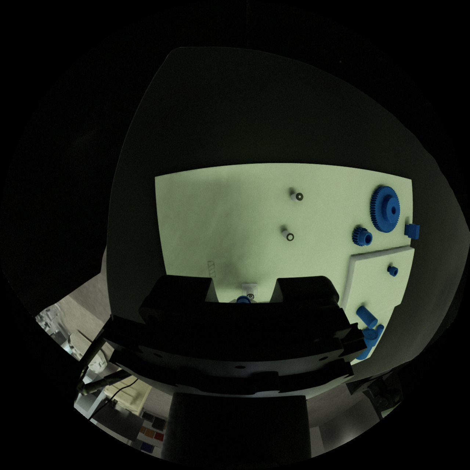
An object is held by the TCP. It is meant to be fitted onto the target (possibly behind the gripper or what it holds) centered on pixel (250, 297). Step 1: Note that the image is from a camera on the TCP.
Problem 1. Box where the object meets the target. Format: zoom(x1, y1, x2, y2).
zoom(180, 250, 280, 350)
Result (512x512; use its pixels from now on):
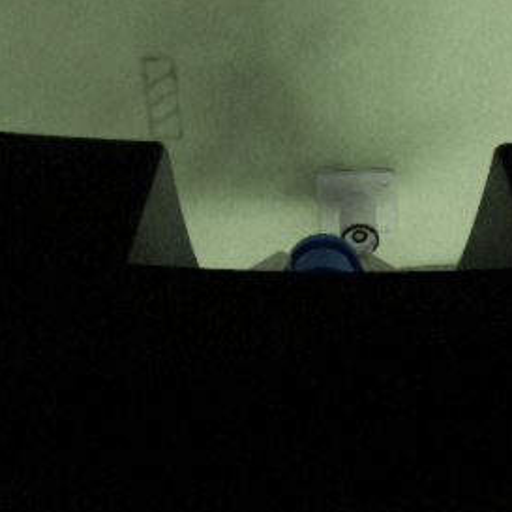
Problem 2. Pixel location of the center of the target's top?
(359, 241)
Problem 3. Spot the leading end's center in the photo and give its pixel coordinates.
(323, 265)
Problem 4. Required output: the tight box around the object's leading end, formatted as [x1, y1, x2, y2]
[286, 232, 359, 296]
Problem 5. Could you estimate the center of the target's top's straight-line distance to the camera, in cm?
18.0 cm
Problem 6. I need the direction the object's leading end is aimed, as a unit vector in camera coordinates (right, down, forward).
[0.05, -0.03, 1.00]
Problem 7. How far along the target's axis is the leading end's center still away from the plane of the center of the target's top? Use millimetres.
8.8 mm
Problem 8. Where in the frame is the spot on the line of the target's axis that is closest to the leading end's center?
(361, 264)
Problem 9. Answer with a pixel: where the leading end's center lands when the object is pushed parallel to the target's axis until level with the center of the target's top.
(323, 242)
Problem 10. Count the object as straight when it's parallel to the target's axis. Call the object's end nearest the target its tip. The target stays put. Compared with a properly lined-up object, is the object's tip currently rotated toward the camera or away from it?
The tip is rotated 8° away from the camera.
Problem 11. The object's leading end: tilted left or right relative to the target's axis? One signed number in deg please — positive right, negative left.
0
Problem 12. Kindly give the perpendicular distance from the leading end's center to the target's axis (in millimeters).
7.7 mm
